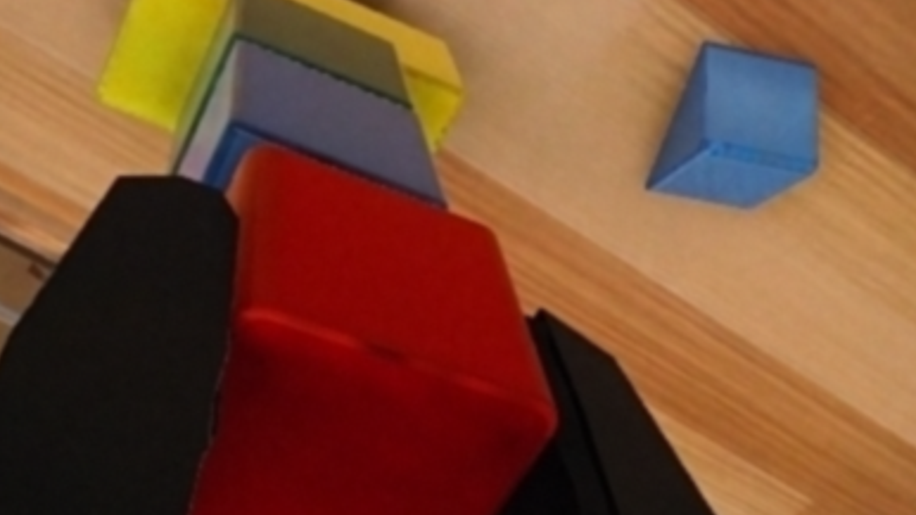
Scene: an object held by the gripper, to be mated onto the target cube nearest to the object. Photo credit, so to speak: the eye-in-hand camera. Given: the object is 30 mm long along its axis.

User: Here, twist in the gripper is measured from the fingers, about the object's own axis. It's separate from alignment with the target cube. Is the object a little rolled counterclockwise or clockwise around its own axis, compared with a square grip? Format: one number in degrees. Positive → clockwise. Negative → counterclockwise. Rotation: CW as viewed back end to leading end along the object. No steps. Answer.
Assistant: -1
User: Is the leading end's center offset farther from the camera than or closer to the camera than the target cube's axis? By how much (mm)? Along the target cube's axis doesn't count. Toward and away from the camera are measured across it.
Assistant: Closer, 3.7 mm
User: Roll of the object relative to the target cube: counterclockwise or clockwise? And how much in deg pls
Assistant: Counterclockwise, 1°
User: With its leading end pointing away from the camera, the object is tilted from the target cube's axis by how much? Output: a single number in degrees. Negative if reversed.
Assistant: -1
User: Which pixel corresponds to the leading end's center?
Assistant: [327, 290]
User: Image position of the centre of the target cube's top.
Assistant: [295, 262]
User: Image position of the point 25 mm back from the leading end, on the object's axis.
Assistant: [337, 446]
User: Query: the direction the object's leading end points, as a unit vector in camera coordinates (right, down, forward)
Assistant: [-0.05, -0.47, 0.88]
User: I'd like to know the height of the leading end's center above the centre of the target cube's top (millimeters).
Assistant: 12.7 mm
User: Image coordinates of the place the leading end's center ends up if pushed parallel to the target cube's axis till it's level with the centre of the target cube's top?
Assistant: [322, 234]
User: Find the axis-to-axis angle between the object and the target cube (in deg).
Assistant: 1°
